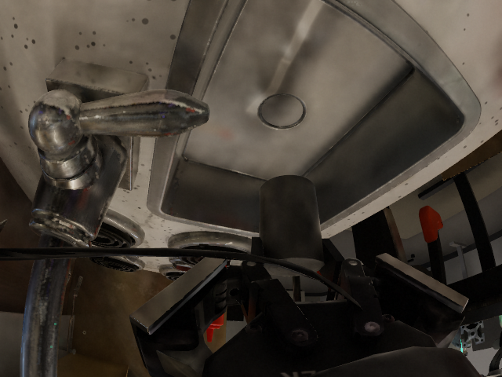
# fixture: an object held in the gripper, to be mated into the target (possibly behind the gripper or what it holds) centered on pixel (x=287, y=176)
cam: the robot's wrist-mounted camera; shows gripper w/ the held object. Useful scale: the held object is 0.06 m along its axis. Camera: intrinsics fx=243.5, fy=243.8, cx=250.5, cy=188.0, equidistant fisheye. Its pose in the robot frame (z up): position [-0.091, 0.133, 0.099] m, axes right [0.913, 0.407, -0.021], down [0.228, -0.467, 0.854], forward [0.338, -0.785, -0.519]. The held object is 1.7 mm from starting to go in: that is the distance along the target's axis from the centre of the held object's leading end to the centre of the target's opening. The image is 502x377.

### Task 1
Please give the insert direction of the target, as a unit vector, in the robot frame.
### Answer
[0.00, 0.00, -1.00]
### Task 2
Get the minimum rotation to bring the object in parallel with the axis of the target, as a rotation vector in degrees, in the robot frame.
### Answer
[3, 2, 0]
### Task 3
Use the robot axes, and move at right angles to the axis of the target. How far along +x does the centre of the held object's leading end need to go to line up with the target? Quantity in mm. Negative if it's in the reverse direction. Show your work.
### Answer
Move right ≈ 1.1 mm, along [0.83, 0.55, 0.00]
Move to the far side ≈ -18.9 mm, along [0.55, -0.83, 0.00]
x: 1.1 × 0.83 + -18.9 × 0.55 = -9.5 mm
Answer: -9.5
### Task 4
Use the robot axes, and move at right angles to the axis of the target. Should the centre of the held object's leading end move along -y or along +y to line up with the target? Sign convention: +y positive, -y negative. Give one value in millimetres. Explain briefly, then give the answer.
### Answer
Move right ≈ 1.1 mm, along [0.83, 0.55, 0.00]
Move to the far side ≈ -18.9 mm, along [0.55, -0.83, 0.00]
y: 1.1 × 0.55 + -18.9 × -0.83 = 16.3 mm
Answer: +16.3
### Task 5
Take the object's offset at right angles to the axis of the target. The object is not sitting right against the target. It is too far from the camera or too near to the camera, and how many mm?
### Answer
Too far from the camera, by 18.9 mm.
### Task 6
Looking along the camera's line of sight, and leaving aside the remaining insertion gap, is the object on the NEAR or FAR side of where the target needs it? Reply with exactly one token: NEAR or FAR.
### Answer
FAR
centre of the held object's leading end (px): (287,192)
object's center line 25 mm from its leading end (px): (289,221)
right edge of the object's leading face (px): (315,190)
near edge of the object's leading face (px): (286,174)
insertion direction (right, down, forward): [0.02, -0.85, 0.52]
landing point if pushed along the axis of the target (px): (287,190)
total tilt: 4°
